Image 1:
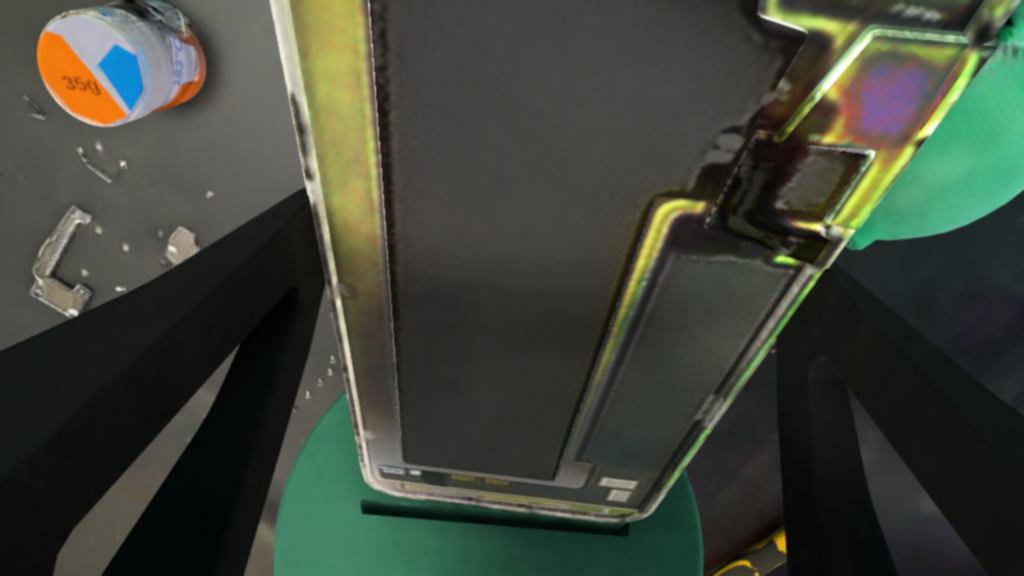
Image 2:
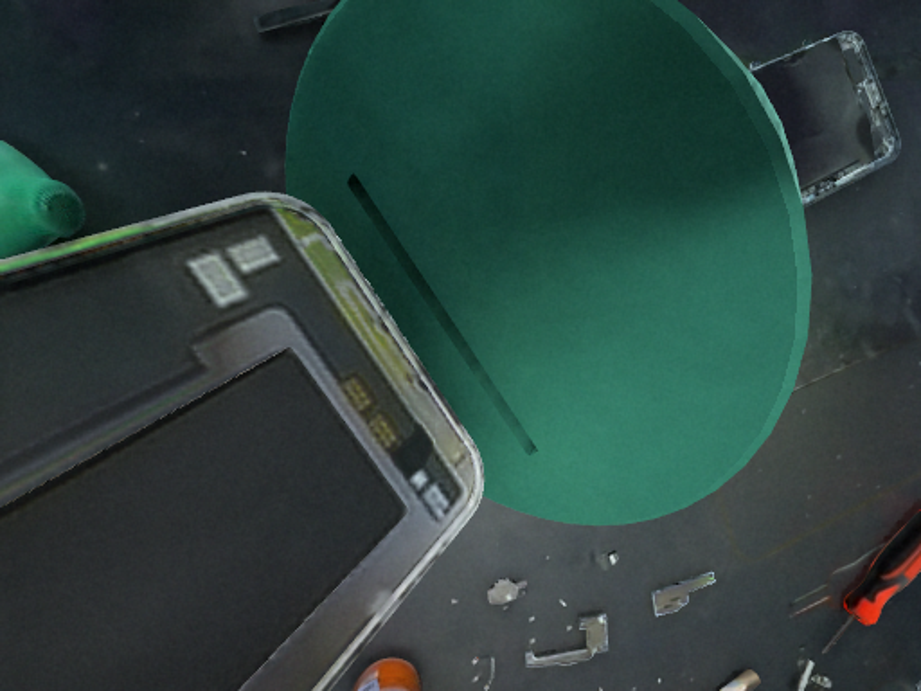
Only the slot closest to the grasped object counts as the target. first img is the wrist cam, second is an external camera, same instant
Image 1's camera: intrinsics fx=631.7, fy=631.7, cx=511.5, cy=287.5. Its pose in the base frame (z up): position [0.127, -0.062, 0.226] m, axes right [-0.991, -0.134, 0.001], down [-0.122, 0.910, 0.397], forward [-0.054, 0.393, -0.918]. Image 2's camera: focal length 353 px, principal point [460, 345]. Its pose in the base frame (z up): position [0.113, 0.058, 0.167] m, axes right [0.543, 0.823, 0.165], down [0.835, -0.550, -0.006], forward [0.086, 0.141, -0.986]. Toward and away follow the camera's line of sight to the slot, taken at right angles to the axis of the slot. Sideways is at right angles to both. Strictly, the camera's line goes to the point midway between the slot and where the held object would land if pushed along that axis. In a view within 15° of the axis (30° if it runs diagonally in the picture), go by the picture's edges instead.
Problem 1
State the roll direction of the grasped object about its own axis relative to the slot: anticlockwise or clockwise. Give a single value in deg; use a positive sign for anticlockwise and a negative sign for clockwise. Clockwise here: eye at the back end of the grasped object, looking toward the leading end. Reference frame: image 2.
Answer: -2

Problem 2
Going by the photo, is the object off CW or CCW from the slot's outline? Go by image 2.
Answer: It's off 2° CW.

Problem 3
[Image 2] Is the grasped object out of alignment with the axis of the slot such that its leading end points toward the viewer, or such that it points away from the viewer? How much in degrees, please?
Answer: toward, 7°

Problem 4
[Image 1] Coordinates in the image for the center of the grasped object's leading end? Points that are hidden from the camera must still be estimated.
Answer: [502, 505]

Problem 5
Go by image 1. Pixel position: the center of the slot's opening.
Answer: [496, 517]

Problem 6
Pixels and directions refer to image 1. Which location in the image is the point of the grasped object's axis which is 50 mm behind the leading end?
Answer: [527, 418]

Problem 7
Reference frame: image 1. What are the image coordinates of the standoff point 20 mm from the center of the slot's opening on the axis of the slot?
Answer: [503, 499]

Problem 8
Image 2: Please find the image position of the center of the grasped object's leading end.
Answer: [409, 341]

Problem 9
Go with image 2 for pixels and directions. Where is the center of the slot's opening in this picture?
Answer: [445, 320]

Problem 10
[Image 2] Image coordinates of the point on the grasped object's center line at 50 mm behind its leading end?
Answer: [133, 521]

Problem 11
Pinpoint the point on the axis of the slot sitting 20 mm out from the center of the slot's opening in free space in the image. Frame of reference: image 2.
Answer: [381, 362]

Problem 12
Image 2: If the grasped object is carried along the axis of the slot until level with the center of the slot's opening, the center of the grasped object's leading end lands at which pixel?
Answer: [442, 319]

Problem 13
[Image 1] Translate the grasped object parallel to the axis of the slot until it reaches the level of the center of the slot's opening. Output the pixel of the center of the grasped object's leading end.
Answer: [498, 516]
